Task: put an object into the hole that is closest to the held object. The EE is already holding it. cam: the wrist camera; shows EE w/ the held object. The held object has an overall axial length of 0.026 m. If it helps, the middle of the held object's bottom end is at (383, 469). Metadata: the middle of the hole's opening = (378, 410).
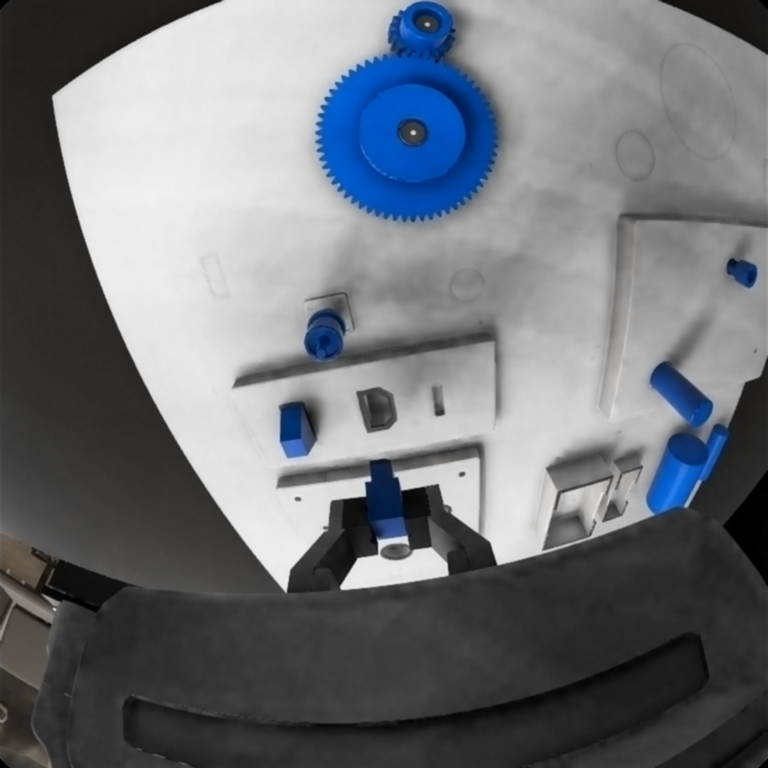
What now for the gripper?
Tilt the object's back end 2° to the left and 15° nearer to the camera, pivoting on its leading end. Move the object 9.4 mm nearer to the camera. Then guide it straight in.
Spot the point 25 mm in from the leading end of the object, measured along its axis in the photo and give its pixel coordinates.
(389, 526)
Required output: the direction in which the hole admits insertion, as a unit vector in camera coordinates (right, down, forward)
[-0.06, -0.53, 0.85]
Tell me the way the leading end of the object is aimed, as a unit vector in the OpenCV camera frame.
[-0.10, -0.73, 0.68]
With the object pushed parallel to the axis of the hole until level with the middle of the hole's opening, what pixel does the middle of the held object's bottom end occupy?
(379, 426)
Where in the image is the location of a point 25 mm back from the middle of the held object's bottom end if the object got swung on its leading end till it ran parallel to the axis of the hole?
(386, 518)
